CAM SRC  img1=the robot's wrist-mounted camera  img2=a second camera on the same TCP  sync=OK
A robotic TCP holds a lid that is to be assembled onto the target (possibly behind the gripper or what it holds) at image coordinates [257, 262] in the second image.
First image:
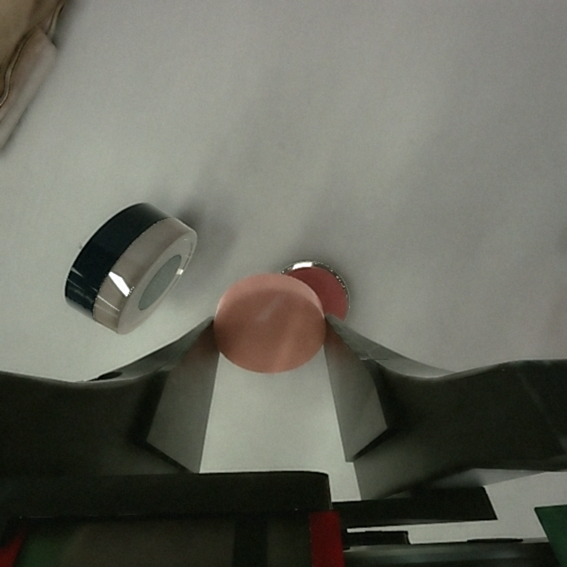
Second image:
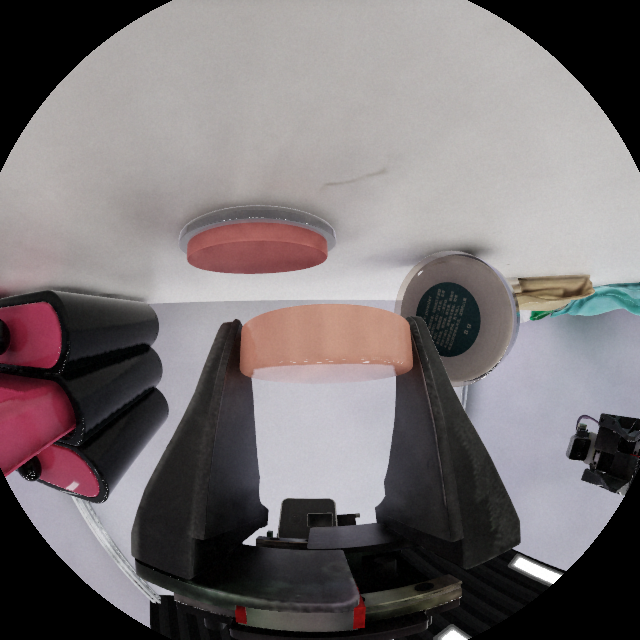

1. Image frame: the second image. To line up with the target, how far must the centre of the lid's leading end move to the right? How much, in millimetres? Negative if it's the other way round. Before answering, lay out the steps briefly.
Leading end at (325, 336), target at (257, 262)
Gap along the axis ≈ 26.1 mm
Pushed straight on, it lands at (323, 259)
Its miss has a component of 66.6 px to the right
Scale that way ≈ 2.94 px/mm
Offset = 66.6 / 2.94 = 22.7 mm
Answer: -22.7
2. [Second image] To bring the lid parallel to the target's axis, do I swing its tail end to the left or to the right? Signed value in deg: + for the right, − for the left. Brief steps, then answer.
Leading end at (325, 336)
10 mm back along its center line: (326, 365)
If it were straight, that would be at (326, 365)
The difference has a component of 1.7 px to the left
At about 2.97 px/mm, that's 1.7 / 2.97 = 0.6 mm
Its tail end leans asin(0.6 / 10) = 3° that way, so its leading end points to the right
Answer: 3
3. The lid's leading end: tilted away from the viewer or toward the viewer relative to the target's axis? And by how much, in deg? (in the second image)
away, 21°
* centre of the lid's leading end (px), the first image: (270, 318)
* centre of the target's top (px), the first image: (308, 306)
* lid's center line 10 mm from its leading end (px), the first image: (270, 331)
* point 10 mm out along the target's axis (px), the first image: (310, 310)
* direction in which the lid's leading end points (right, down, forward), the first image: [-0.03, -0.53, 0.85]
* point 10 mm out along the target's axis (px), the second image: (257, 291)
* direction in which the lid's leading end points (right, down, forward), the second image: [-0.01, -0.94, 0.34]
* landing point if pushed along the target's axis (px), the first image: (271, 305)
